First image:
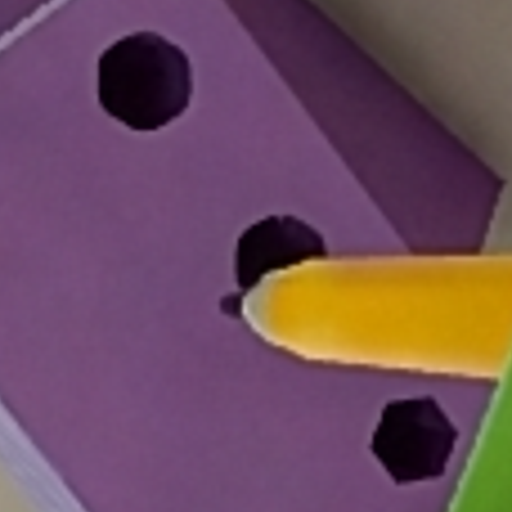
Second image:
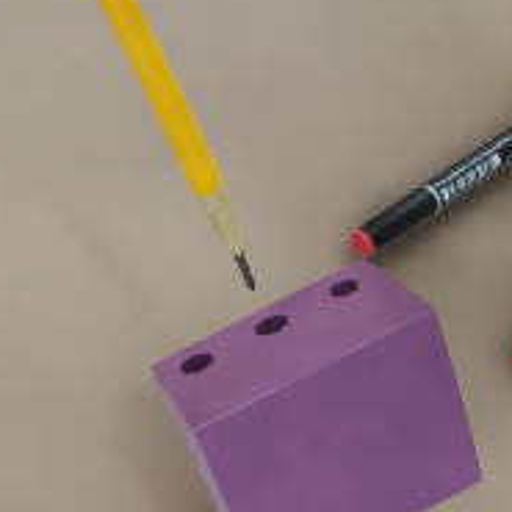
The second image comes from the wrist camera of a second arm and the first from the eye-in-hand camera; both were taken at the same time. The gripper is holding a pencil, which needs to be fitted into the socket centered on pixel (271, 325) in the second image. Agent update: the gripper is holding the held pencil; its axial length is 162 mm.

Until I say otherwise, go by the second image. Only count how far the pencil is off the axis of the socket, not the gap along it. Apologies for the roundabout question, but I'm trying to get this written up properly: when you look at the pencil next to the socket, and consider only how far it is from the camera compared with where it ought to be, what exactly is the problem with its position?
It's too close to the camera
